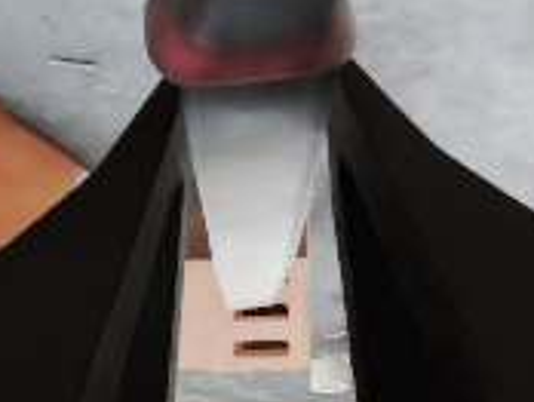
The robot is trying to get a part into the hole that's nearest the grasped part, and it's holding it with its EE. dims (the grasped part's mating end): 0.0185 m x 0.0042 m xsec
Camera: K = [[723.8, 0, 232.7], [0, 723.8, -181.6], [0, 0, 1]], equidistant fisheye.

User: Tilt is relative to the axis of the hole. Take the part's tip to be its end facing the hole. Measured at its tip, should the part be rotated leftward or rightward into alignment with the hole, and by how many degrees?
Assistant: Rightward, 7°
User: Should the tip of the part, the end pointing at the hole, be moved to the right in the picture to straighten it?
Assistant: Yes
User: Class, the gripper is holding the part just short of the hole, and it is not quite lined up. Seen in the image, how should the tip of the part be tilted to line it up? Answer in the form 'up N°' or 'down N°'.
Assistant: up 13°
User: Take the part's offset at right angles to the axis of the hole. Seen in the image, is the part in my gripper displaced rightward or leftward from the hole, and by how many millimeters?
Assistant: Leftward, 2.6 mm
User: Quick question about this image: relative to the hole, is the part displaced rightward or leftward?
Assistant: It's displaced leftward.
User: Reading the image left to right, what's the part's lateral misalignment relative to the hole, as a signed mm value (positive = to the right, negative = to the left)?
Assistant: -2.6 mm
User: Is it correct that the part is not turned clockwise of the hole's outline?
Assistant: Yes
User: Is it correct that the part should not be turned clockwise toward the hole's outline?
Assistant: No
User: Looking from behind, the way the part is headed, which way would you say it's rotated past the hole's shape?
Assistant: Counterclockwise.
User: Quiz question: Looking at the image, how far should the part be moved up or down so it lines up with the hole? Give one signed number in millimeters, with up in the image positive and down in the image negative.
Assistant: -4.6 mm
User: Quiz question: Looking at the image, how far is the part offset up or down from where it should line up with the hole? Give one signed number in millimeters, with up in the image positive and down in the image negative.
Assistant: +4.6 mm
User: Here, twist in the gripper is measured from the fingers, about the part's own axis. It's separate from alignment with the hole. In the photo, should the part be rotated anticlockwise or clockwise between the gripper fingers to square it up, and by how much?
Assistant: It should be rotated 8° clockwise between the fingers.
